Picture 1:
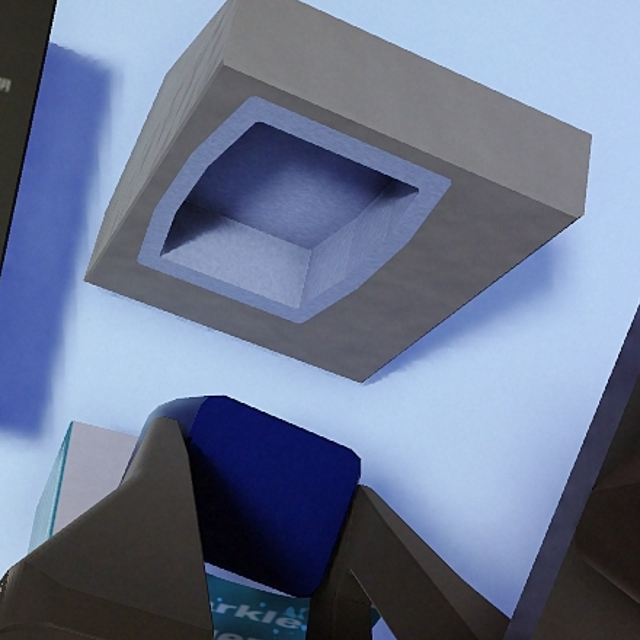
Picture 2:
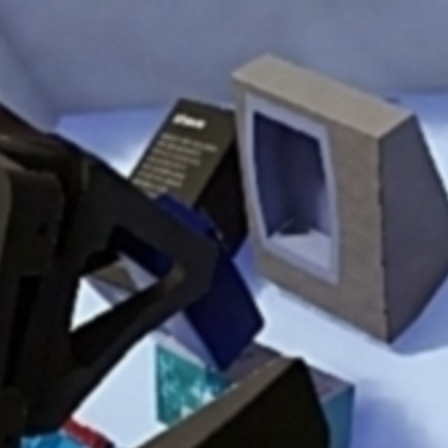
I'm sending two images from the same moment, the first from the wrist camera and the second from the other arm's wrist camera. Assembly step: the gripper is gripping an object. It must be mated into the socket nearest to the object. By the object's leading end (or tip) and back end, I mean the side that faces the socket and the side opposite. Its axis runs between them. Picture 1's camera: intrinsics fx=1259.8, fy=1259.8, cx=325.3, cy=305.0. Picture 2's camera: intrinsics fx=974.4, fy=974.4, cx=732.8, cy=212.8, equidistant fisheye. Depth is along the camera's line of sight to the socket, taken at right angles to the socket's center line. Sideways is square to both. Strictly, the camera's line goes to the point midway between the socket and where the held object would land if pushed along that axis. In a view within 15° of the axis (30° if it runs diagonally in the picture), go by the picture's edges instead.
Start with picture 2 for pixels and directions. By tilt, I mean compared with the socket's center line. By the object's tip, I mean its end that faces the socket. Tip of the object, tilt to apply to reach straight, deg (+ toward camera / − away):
-14°

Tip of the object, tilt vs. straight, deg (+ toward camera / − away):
14°

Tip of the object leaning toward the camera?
Yes

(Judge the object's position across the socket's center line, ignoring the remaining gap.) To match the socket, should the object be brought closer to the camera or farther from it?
Farther

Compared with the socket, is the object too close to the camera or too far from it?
Too close

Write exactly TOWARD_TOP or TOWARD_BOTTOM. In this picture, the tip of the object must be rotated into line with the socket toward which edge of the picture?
TOWARD_BOTTOM

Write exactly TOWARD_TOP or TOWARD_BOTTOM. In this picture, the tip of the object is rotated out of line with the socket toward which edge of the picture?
TOWARD_TOP

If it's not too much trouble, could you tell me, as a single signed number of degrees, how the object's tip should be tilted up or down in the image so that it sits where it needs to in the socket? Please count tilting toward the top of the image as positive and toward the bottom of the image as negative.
-8°

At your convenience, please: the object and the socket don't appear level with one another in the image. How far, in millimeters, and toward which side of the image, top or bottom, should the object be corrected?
Toward the top, 3 mm

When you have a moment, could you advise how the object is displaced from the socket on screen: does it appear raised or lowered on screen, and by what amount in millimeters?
Lowered, 3 mm

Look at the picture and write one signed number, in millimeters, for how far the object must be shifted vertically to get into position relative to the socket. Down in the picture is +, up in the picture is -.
-3 mm
